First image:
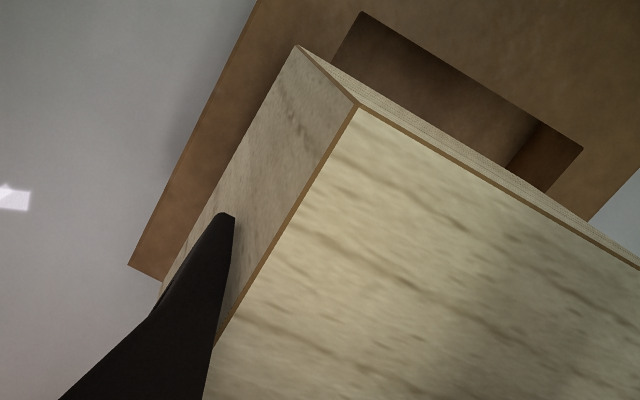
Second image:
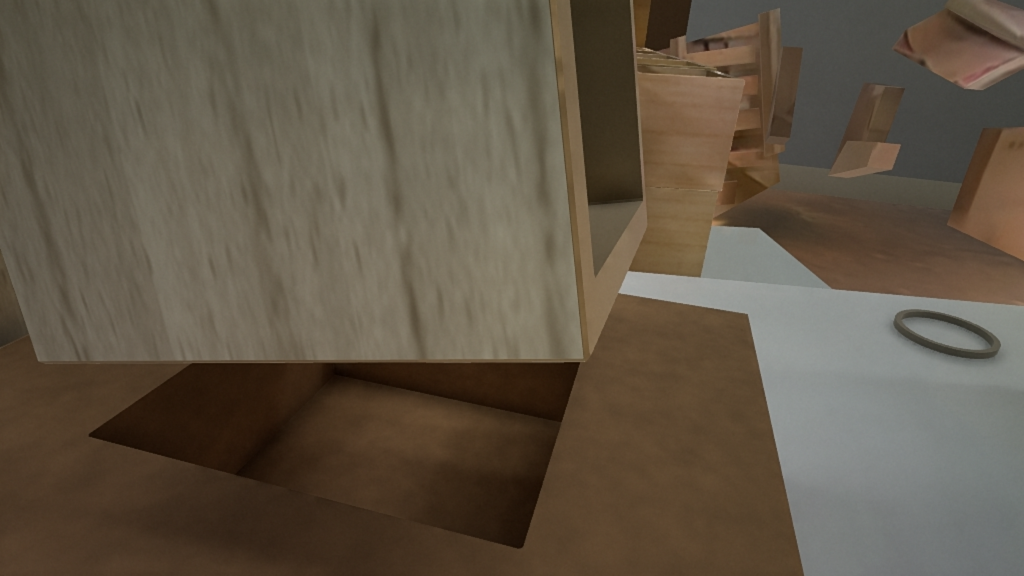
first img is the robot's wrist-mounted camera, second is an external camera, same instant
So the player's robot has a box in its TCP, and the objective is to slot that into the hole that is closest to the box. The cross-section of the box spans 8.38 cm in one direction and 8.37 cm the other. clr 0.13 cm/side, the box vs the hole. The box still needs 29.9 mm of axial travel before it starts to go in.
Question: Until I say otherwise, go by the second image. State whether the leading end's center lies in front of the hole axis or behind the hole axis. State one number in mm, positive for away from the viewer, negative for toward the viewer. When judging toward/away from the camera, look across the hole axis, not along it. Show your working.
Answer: The second image: leading end at (410, 281), hole at (392, 363)
The first image: leading end at (345, 234), hole at (401, 185)
Let g be the gap along the axis, d the offset away from the second image's camera, and s the offset to the right in the second image
s ≈ 4.4 mm
In the second image it looks 15.7 mm out along the axis: 0.85 g + 0.53 d - 0.01 s = 15.7
In the first image it looks -18.6 mm across the axis (right is positive): 0.98 d - 0.22 s = -18.6
Solving: g = 29.7 mm, d = -18.0 mm
So: -18.0

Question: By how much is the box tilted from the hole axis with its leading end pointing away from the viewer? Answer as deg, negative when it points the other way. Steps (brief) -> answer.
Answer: If it were straight, the box would be seen about 66° from end-on
It's seen about 78° from end-on
Its tail end leans 78 - 66 = 12° away from the viewer, so its leading end points toward the viewer
So: -12

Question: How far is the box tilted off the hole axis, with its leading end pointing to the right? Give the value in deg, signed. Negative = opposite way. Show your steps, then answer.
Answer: Leading end at (410, 281)
30 mm back along its center line: (384, 121)
If it were straight, that would be at (408, 122)
The difference has a component of 24.3 px to the left
At about 5.77 px/mm, that's 24.3 / 5.77 = 4.2 mm
Its tail end leans asin(4.2 / 30) = 8° that way, so its leading end points to the right
So: 8

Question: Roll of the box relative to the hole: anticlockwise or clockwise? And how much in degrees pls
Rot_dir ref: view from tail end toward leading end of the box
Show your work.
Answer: Across its leading end, its midline runs from (235, 289) to (629, 270)
Matched to the hole, that would run from (232, 291) to (630, 268)
So it's rolled about 1° clockwise
So: Clockwise, 1°
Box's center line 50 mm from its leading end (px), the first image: (384, 322)
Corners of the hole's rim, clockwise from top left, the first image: (360, 9), (584, 148), (433, 320), (239, 218)
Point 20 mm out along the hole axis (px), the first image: (404, 212)
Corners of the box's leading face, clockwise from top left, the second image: (36, 365), (342, 249), (647, 227), (589, 364)
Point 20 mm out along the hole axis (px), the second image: (389, 288)
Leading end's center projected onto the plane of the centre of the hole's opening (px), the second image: (412, 408)
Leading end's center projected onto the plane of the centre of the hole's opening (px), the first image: (349, 190)
